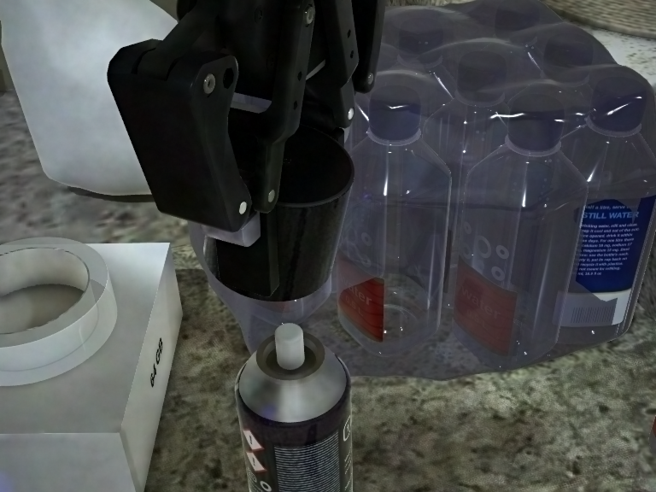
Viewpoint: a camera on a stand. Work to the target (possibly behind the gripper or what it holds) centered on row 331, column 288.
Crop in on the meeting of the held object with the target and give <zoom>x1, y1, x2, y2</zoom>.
<zoom>150, 160, 430, 440</zoom>
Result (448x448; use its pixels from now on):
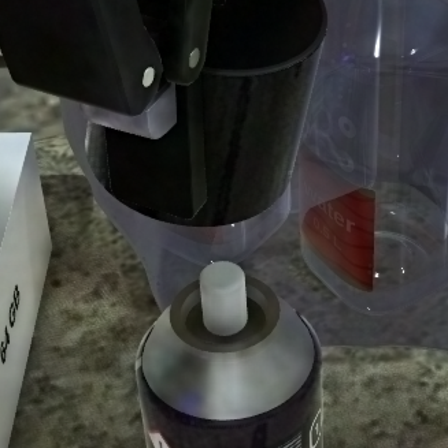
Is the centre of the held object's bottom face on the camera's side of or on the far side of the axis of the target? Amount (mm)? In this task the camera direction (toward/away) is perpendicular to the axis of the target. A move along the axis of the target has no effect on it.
6.1 mm to the far side
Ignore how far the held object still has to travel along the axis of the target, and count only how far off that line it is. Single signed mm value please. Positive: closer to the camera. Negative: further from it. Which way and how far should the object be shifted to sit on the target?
6.1
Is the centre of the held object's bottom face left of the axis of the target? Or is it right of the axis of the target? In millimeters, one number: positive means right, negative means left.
-5.5
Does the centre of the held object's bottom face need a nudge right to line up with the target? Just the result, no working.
yes
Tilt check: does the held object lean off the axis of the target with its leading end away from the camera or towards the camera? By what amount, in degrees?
6° away
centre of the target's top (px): [221, 273]
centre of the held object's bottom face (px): [190, 151]
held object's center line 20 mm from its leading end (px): [201, 91]
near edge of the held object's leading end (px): [193, 227]
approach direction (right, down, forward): [0.02, 0.79, 0.61]
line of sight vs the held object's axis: 47°
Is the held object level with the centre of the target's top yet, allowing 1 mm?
no
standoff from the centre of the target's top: 37.1 mm
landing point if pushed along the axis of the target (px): [199, 260]
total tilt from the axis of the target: 13°
